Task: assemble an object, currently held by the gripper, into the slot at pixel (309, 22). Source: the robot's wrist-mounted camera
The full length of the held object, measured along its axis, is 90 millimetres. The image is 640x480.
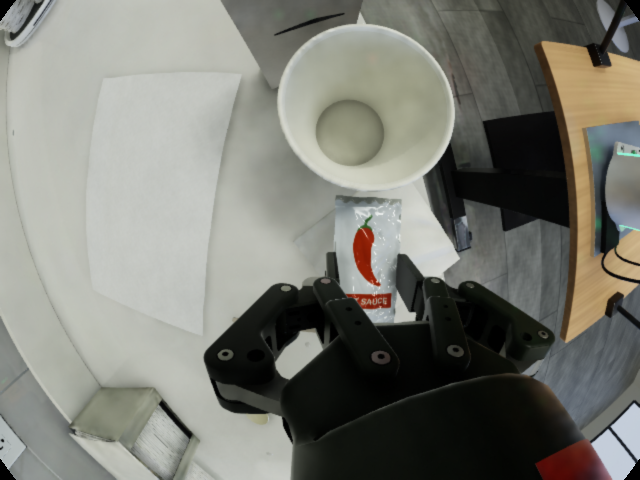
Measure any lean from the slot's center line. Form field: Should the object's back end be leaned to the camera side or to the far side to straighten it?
The back end should be leaned 14° to the far side.
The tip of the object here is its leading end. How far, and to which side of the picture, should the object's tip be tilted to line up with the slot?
21° to the left
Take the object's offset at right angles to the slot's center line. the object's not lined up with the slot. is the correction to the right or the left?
to the right
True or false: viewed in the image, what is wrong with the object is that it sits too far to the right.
False
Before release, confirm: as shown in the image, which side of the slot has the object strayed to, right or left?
Left
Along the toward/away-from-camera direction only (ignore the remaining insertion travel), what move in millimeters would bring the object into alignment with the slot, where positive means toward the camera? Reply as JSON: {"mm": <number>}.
{"mm": 19}
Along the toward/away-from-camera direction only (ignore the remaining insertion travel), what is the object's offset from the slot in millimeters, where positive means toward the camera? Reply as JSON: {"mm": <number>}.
{"mm": -19}
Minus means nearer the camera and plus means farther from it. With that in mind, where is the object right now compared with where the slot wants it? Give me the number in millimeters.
+19 mm
